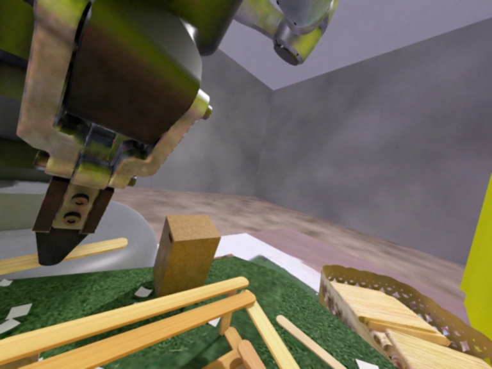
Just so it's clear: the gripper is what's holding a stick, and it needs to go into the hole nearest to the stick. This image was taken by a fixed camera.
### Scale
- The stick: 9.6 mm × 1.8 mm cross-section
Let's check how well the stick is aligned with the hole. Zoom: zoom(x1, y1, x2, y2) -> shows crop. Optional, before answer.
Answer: zoom(40, 180, 180, 320)
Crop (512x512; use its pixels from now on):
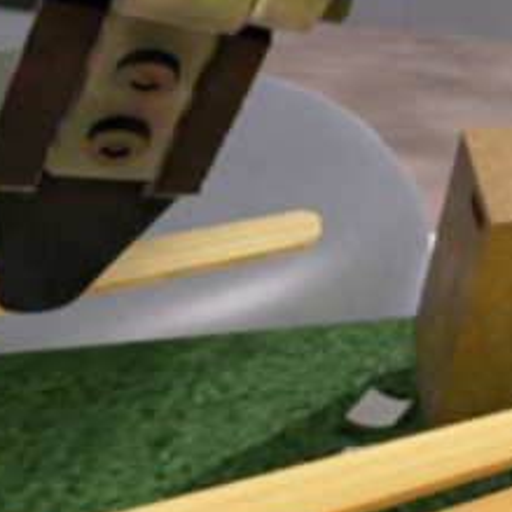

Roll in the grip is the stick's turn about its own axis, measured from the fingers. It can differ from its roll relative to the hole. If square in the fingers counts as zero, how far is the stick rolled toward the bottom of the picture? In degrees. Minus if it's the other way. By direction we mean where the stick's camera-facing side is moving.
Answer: -9

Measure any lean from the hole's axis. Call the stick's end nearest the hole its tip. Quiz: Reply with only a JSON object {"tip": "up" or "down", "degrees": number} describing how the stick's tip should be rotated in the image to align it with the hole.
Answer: {"tip": "down", "degrees": 8}

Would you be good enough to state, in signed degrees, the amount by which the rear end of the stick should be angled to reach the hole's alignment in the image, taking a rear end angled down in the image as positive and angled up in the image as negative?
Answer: -8°

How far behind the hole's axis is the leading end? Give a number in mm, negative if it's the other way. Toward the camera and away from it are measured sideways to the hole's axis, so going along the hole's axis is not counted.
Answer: +2

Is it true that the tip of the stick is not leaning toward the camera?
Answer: No

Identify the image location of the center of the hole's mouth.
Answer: (476, 209)

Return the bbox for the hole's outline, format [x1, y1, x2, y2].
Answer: [469, 186, 483, 234]

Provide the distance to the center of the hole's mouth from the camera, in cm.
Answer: 14.5 cm

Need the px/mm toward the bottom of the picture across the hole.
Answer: 5.0

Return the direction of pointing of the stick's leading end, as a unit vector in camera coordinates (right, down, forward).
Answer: [0.84, -0.05, 0.54]

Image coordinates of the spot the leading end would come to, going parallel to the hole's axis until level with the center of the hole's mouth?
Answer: (473, 213)

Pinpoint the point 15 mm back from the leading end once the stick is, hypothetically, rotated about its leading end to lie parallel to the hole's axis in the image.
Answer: (212, 235)
